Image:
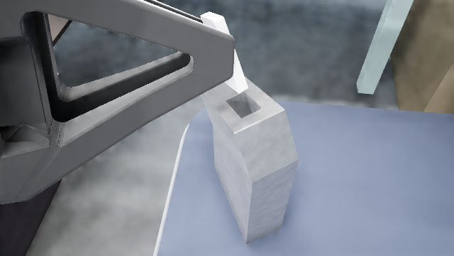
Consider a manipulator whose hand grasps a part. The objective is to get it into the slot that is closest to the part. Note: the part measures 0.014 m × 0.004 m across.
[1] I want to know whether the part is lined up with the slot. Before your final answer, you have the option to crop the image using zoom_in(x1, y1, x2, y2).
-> zoom_in(190, 0, 340, 150)
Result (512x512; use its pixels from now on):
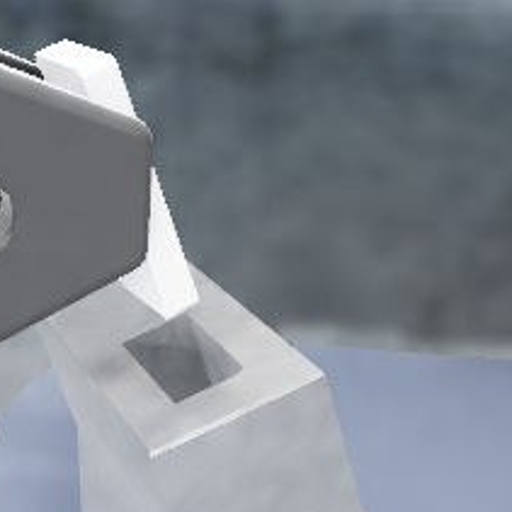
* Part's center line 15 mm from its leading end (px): (115, 171)
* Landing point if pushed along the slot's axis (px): (184, 362)
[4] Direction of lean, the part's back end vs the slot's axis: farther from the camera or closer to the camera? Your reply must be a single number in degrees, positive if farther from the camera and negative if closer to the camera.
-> -1
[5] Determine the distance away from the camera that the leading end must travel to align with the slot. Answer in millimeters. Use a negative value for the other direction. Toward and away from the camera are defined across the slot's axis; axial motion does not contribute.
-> 1.8
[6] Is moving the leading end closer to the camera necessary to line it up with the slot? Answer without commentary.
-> No
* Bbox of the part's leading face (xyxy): [121, 269, 203, 322]
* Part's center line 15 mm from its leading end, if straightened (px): (117, 170)
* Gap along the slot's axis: 9.1 mm
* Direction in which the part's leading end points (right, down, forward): [0.33, 0.80, 0.51]
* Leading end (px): (160, 294)
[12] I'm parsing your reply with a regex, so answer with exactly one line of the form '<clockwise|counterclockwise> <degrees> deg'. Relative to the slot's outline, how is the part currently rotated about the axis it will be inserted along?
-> counterclockwise 4 deg
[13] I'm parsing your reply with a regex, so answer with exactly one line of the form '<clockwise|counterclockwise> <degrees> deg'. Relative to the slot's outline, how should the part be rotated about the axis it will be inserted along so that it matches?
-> clockwise 4 deg
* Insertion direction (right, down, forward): [0.31, 0.81, 0.50]
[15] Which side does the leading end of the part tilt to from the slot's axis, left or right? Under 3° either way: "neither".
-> neither
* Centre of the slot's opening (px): (180, 356)
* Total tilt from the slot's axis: 1°
